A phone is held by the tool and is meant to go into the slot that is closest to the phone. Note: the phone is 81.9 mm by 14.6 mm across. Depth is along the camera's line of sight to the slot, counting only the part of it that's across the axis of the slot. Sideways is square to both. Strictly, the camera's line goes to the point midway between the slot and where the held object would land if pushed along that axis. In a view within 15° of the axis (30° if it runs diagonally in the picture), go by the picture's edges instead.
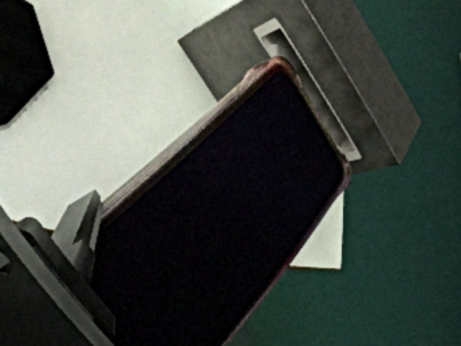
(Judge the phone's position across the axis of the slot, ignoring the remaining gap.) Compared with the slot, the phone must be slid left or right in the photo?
Left
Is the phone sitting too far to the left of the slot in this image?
No
